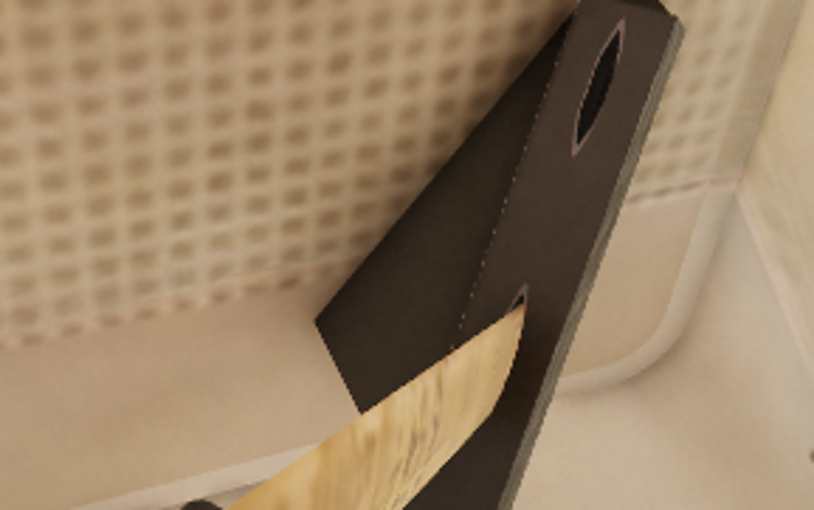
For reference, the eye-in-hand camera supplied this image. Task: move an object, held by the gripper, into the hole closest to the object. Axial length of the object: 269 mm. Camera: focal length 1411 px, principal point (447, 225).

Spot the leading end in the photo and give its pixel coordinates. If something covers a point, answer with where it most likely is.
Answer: (507, 359)

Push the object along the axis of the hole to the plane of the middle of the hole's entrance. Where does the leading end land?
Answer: (512, 359)

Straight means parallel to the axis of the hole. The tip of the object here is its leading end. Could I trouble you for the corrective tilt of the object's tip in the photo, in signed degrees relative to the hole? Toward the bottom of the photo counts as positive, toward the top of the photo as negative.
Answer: +9°

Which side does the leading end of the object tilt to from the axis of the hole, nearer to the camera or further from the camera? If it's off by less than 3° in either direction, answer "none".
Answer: Further

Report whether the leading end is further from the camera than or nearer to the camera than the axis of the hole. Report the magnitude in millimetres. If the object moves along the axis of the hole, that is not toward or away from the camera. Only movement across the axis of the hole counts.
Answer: 3 mm nearer

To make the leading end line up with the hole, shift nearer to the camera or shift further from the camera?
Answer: Further
